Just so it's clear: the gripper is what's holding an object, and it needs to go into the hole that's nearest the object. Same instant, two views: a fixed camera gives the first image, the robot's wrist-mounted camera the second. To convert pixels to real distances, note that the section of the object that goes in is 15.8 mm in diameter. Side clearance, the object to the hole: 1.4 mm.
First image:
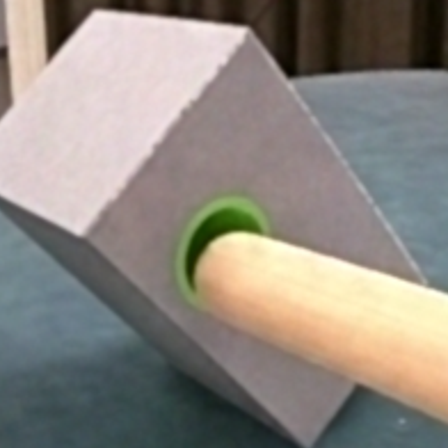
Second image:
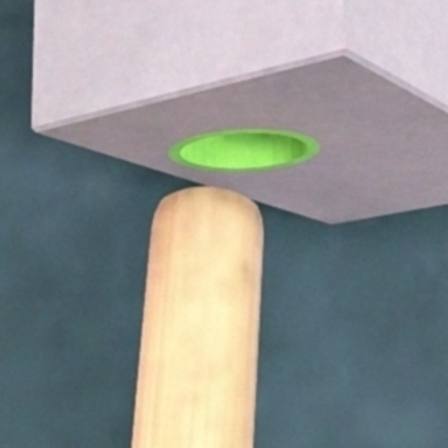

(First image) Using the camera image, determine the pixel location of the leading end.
(225, 273)

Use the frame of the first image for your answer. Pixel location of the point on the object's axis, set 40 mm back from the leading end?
(369, 325)

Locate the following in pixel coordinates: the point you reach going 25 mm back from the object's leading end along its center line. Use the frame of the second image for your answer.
(196, 377)

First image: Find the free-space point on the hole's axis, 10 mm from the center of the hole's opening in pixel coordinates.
(260, 271)

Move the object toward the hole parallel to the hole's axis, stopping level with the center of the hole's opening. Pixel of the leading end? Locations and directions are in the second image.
(208, 151)

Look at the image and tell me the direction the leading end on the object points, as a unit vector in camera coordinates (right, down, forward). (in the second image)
[0.03, -0.86, 0.50]

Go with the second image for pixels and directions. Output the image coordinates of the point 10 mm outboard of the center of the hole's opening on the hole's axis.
(247, 220)

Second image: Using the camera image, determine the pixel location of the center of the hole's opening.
(244, 151)

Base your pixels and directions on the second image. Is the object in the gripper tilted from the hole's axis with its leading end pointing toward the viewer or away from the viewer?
Away

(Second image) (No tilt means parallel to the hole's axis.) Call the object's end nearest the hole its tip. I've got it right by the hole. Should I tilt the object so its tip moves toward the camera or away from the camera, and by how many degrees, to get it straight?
Tip toward the camera, 9°

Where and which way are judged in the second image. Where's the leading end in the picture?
(210, 198)

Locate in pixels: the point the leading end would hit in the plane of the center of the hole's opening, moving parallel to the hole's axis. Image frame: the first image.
(203, 262)

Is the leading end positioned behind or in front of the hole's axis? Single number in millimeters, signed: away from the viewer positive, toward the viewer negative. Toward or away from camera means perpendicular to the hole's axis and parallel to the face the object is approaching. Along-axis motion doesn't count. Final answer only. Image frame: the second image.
-1

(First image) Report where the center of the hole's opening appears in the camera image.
(225, 255)

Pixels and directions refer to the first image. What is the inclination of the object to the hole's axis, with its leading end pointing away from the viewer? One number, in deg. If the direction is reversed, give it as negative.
10

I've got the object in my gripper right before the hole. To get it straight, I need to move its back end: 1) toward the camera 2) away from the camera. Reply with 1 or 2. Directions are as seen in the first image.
2
